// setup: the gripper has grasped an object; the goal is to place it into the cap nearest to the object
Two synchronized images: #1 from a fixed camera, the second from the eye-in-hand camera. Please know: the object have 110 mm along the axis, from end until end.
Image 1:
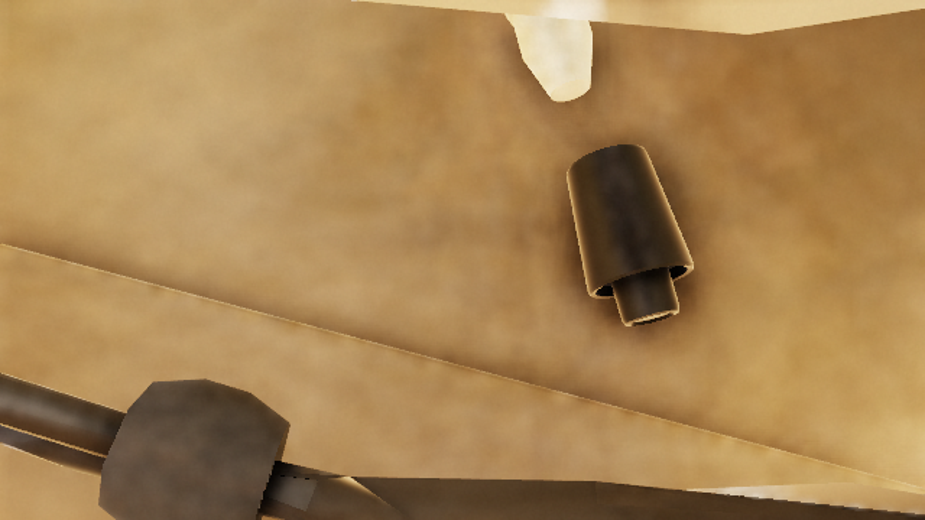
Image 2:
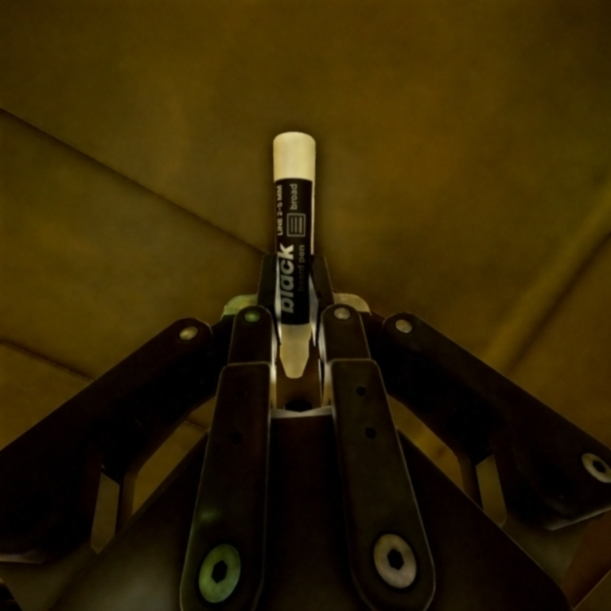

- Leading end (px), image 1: (570, 90)
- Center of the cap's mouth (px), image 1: (606, 164)
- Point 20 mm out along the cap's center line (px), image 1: (578, 71)
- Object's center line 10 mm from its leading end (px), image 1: (557, 47)
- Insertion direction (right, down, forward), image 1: [0.21, 0.94, -0.28]
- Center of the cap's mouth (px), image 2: (298, 407)
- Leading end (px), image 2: (294, 374)
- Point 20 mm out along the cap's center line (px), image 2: (299, 371)
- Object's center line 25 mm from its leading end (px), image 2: (294, 327)
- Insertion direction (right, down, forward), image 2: [-0.01, 0.98, 0.18]
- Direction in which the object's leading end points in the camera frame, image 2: [-0.01, 0.98, 0.18]
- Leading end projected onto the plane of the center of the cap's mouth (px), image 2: (294, 405)
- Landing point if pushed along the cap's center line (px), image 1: (593, 170)
